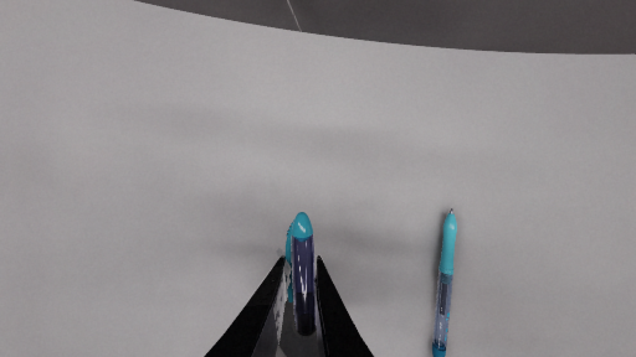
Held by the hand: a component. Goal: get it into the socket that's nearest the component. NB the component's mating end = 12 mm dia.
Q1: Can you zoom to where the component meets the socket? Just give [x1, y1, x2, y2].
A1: [260, 217, 400, 357]
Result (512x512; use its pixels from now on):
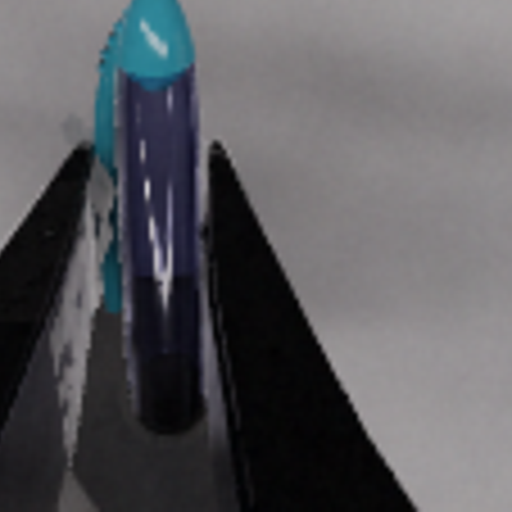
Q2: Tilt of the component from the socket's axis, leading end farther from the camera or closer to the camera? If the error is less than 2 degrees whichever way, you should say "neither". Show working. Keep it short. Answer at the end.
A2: Leading end at [167, 389]
50 mm back along its center line: [158, 98]
If it were straight, that would be at [164, 112]
The difference has a component of 15.4 px farther from the camera
At about 4.75 px/mm, that's 15.4 / 4.75 = 3.2 mm
Its back end leans asin(3.2 / 50) = 4° that way, so its leading end points closer to the camera
Answer: Closer
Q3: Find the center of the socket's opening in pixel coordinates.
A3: [170, 391]
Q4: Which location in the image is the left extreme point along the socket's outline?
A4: [129, 393]
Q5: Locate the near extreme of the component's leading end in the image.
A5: [167, 429]
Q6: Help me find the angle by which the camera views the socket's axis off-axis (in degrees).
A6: 35
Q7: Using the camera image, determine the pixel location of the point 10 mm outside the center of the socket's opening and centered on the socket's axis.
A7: [170, 344]
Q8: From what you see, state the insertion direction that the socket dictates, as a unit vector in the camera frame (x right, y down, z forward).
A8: [-0.01, 0.96, 0.29]
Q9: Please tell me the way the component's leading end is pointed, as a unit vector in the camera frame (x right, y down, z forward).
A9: [0.01, 0.97, 0.23]
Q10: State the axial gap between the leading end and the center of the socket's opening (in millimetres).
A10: 4.1
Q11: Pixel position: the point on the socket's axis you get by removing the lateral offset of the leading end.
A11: [170, 372]
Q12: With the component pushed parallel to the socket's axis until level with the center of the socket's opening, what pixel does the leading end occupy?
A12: [167, 408]
